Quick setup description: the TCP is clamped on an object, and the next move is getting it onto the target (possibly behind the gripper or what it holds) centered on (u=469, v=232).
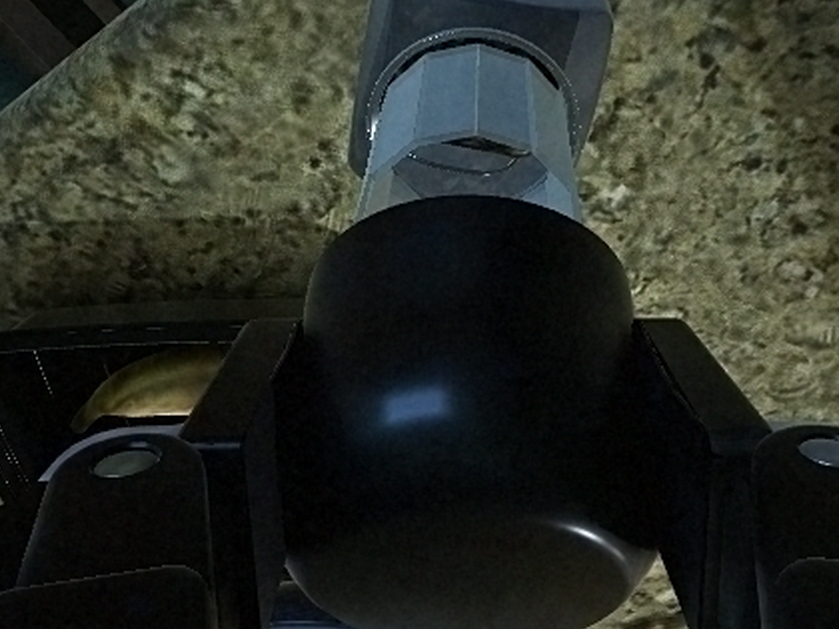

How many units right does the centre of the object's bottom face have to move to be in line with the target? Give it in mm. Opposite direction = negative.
-0.3

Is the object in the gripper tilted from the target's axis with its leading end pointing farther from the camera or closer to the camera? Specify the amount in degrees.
closer, 12.3 degrees

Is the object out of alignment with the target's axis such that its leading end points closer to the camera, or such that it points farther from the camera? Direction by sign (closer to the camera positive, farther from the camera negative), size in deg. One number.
12.3

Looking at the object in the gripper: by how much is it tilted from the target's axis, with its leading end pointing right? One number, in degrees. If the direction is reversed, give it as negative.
-0.9

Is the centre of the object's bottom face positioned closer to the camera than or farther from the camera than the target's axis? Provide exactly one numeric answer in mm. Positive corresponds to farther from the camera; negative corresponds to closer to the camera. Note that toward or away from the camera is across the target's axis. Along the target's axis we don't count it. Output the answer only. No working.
-6.6

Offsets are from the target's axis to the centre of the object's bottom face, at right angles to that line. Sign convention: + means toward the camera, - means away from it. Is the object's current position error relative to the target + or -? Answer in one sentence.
The error is +.

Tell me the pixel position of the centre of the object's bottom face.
(468, 311)

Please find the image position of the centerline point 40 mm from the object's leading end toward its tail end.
(465, 583)

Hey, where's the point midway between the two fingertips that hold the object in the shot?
(466, 384)

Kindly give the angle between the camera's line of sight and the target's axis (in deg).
33.6 degrees

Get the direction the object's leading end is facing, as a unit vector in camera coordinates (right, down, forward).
[0.02, -0.75, 0.66]

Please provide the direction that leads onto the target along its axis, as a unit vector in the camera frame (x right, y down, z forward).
[0.04, -0.59, 0.81]

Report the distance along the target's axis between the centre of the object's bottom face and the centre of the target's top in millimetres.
30.4 mm

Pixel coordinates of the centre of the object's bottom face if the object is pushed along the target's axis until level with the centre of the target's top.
(471, 200)

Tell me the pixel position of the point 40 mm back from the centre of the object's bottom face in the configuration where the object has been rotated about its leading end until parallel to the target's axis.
(461, 543)

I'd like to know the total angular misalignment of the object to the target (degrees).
12.3 degrees

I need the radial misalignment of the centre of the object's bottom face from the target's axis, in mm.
6.6 mm
